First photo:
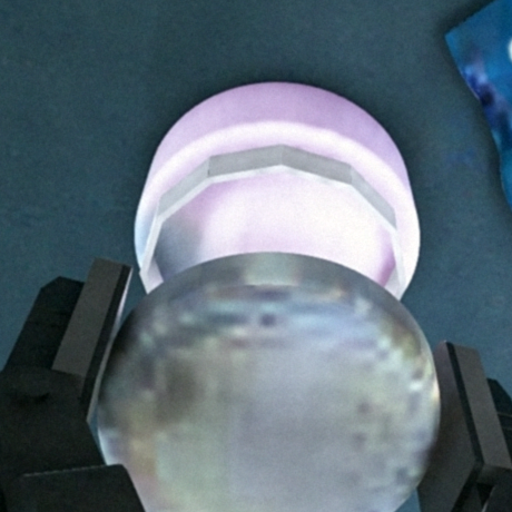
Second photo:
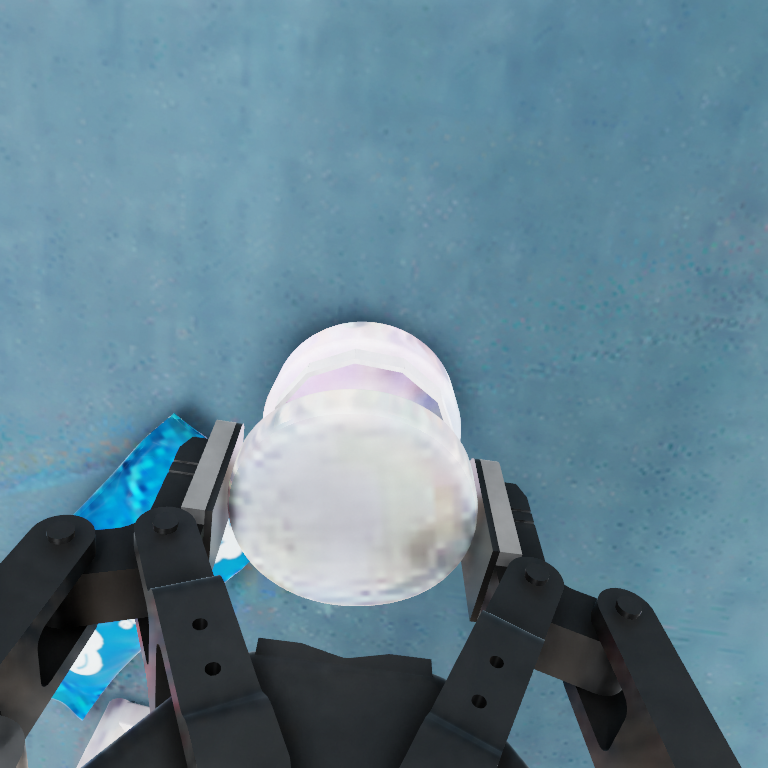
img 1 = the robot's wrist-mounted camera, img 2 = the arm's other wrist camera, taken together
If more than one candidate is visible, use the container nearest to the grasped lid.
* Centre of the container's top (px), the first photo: (274, 280)
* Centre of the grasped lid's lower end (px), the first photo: (271, 396)
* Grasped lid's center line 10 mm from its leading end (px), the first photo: (270, 431)
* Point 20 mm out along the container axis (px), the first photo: (272, 345)
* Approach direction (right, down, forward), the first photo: [-0.04, -0.60, 0.80]
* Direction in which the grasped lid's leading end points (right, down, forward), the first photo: [-0.05, -0.50, 0.87]
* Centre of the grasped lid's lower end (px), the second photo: (354, 492)
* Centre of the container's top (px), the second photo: (361, 446)
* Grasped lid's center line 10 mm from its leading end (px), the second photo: (352, 519)
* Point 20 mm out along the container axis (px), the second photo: (358, 481)
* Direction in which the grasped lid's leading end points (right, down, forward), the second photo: [0.01, -0.49, 0.87]
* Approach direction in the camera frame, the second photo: [0.01, -0.38, 0.92]
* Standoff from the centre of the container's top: 30.4 mm
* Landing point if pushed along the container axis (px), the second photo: (360, 437)
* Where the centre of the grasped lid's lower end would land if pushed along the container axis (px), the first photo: (274, 291)
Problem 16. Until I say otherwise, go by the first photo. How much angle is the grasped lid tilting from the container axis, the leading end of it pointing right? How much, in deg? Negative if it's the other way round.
0
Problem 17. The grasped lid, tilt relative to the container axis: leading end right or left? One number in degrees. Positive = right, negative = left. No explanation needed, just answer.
0
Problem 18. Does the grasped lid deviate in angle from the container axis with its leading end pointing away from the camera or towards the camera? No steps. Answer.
Away
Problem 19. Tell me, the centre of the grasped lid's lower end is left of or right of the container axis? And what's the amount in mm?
0.1 mm right
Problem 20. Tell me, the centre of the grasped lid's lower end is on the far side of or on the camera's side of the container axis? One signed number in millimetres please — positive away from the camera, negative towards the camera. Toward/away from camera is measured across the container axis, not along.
+3.0
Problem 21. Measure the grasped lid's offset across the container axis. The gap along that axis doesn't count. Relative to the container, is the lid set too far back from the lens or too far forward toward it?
Too far back from the lens, 3.0 mm.
